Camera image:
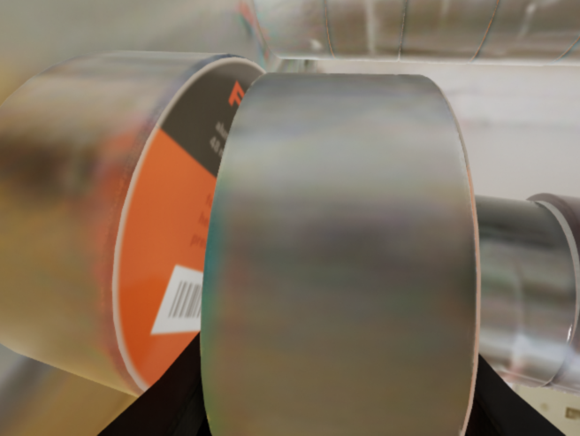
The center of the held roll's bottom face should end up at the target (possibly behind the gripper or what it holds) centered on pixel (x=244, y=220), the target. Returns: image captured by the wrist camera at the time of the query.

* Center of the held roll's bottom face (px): [269, 242]
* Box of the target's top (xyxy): [112, 56, 292, 401]
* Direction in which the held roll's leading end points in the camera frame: [-0.99, -0.05, 0.09]
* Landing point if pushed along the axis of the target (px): [240, 236]
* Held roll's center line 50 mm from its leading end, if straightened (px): [398, 267]
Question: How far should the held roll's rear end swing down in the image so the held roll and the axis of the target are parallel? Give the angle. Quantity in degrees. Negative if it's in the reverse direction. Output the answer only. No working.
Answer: 7
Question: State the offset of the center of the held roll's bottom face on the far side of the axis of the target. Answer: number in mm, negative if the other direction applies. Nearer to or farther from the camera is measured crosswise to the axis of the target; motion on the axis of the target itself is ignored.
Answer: 0
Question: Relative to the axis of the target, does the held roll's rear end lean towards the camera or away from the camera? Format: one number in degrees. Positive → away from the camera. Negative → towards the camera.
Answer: 8
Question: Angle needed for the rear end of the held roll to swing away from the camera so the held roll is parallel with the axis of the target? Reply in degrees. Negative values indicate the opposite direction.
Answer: -8
